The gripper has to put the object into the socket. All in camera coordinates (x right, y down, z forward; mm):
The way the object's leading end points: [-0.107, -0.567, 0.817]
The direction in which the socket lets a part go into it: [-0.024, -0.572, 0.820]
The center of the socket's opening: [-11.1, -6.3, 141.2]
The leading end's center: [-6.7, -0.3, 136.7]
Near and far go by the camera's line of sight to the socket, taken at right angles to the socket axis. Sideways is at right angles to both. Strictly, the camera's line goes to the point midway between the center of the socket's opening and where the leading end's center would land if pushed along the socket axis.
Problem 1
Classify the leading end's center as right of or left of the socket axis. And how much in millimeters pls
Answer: right, 4 mm
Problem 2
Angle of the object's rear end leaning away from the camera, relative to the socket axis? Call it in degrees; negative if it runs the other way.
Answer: -1
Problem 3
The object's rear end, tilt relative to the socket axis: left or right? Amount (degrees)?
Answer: right, 5°
